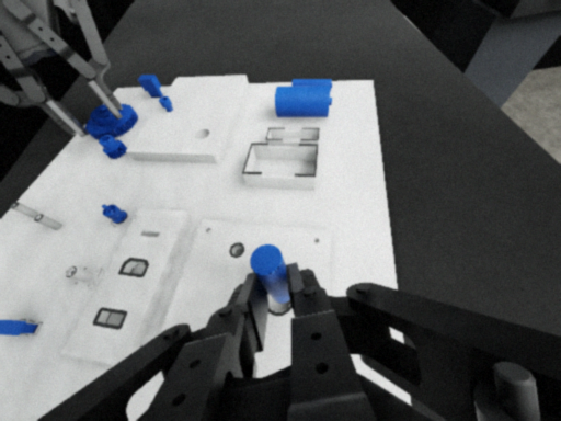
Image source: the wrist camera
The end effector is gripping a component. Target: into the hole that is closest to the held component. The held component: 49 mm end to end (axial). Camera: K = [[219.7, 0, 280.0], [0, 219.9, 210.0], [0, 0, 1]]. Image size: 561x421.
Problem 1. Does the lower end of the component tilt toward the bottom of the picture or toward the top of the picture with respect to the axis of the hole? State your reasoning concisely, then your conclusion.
Lower end at (282,290)
30 mm back along its center line: (273,273)
If it were straight, that would be at (276,279)
The difference has a component of 6.1 px toward the top of the picture
At about 1.86 px/mm, that's 6.1 / 1.86 = 3.3 mm
Its tail end leans asin(3.3 / 30) = 6° that way, so its lower end points toward the bottom of the picture
Answer: Down
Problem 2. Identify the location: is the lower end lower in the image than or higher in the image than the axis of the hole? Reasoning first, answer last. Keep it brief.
Lower end at (282,290), hole at (278,298)
Gap along the axis ≈ 9.3 mm
Pushed straight in, it lands at (283,293)
Its miss has a component of 4.8 px toward the top of the picture
Scale that way ≈ 1.54 px/mm
Offset = 4.8 / 1.54 = 3.1 mm
Answer: Higher
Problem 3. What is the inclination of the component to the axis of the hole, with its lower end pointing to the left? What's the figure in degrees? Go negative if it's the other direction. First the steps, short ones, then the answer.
Lower end at (282,290)
30 mm back along its center line: (273,273)
If it were straight, that would be at (276,279)
The difference has a component of 3.2 px to the left
At about 1.82 px/mm, that's 3.2 / 1.82 = 1.8 mm
Its tail end leans asin(1.8 / 30) = 3° that way, so its lower end points to the right
Answer: -3
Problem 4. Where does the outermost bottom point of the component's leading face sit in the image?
(282,303)
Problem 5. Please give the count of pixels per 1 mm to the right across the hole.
1.4
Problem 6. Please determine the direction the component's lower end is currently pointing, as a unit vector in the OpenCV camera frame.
[0.17, 0.60, 0.78]
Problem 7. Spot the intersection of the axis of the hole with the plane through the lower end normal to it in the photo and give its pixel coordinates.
(277,296)
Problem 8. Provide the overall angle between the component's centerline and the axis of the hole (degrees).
7
